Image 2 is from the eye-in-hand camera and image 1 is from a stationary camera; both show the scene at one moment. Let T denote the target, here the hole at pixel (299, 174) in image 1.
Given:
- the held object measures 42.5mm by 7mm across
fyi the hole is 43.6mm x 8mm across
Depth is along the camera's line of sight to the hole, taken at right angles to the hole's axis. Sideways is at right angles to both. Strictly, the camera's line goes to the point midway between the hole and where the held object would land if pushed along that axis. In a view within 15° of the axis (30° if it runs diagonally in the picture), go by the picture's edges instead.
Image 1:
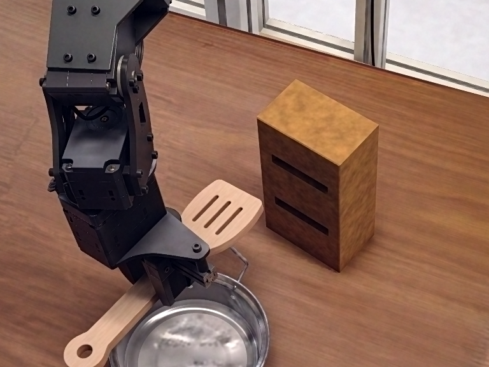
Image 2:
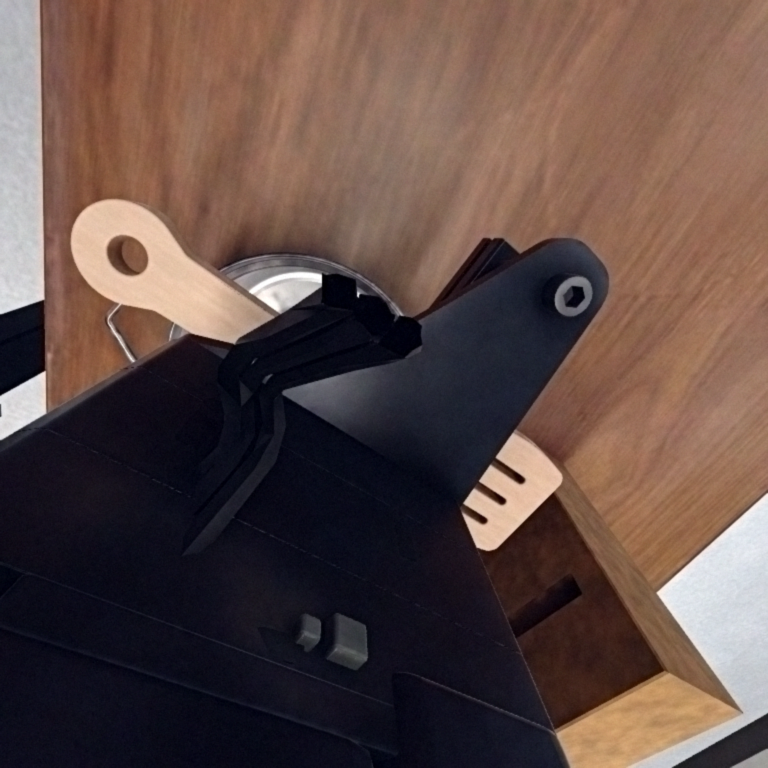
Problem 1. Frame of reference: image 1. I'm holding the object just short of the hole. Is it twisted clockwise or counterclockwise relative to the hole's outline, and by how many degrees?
Counterclockwise, 7 degrees.

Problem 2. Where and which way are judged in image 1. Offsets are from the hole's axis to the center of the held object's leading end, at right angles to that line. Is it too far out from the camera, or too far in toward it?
Too far out from the camera, 25 mm.

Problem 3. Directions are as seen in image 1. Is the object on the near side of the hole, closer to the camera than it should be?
No

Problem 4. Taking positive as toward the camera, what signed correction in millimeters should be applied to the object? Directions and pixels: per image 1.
+25 mm

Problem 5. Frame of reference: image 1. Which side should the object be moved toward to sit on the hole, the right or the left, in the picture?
right
